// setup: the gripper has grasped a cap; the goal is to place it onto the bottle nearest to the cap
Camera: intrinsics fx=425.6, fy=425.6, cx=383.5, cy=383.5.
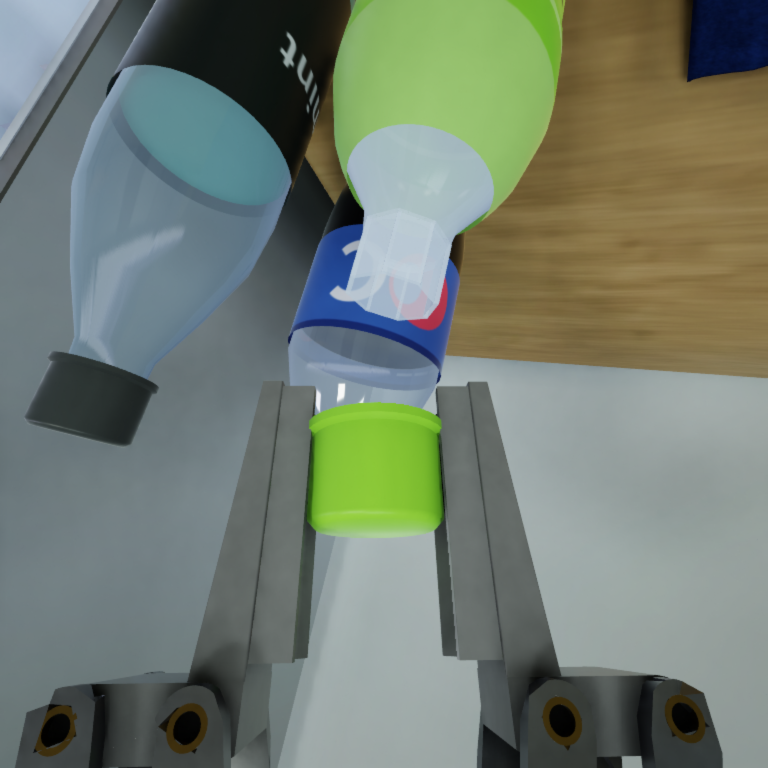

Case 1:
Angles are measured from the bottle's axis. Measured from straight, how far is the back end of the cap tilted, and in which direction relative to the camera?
11°, toward the camera
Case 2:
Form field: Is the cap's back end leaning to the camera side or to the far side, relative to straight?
The back end leans 11° to the camera side.
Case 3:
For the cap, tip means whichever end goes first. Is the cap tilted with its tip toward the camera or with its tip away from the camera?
It's tilted 11° with its tip away from the camera.
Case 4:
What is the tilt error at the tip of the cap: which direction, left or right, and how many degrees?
Left, 13°
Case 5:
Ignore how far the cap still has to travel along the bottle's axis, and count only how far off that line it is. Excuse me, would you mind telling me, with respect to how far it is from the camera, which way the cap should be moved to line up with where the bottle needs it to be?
Farther from the camera
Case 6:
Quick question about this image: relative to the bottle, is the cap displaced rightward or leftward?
It's displaced rightward.
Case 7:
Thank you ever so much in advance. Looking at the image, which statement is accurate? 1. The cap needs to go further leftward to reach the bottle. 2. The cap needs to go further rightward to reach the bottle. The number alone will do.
1
